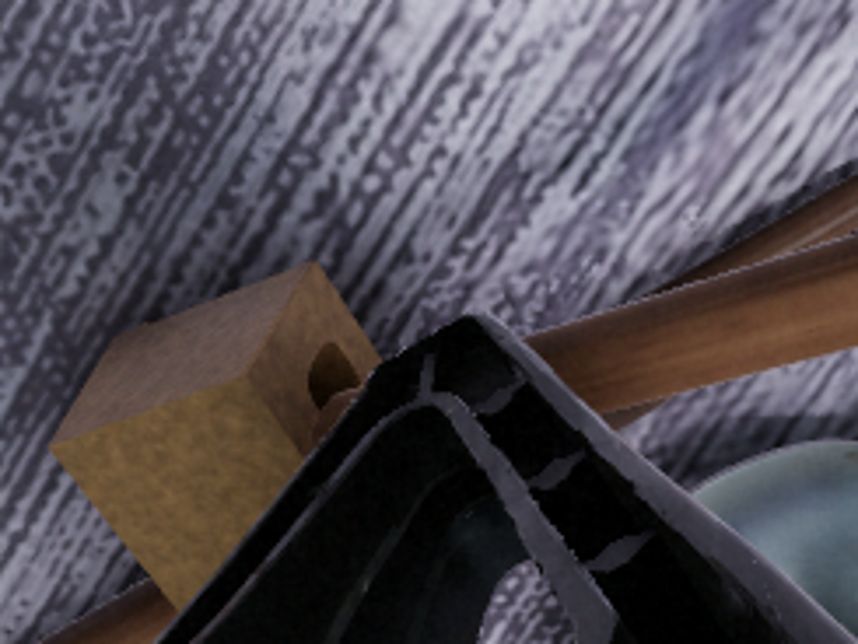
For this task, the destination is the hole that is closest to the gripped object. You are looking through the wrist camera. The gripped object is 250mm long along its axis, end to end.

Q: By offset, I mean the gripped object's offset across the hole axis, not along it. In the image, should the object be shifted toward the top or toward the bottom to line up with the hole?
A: Toward the top

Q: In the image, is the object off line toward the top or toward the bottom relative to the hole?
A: Toward the bottom

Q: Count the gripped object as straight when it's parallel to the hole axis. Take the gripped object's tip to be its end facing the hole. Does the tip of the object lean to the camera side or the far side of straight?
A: It leans to the far side, by 7°.

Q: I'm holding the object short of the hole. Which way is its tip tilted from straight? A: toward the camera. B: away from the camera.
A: B

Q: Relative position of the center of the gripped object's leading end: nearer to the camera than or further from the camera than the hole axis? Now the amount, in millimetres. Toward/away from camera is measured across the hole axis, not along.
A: 7.0 mm nearer

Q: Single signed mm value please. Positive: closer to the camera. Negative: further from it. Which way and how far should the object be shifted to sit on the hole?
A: -7.0

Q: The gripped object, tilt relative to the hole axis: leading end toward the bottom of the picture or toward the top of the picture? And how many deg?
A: 1° up

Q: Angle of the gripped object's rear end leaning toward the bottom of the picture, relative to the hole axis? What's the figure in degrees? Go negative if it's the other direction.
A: 1
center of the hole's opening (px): (335, 386)
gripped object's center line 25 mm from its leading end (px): (536, 380)
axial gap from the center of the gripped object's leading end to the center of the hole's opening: 3.5 mm
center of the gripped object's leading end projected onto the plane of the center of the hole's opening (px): (308, 446)
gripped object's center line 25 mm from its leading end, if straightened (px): (549, 367)
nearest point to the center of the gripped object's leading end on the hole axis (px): (361, 377)
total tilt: 8°
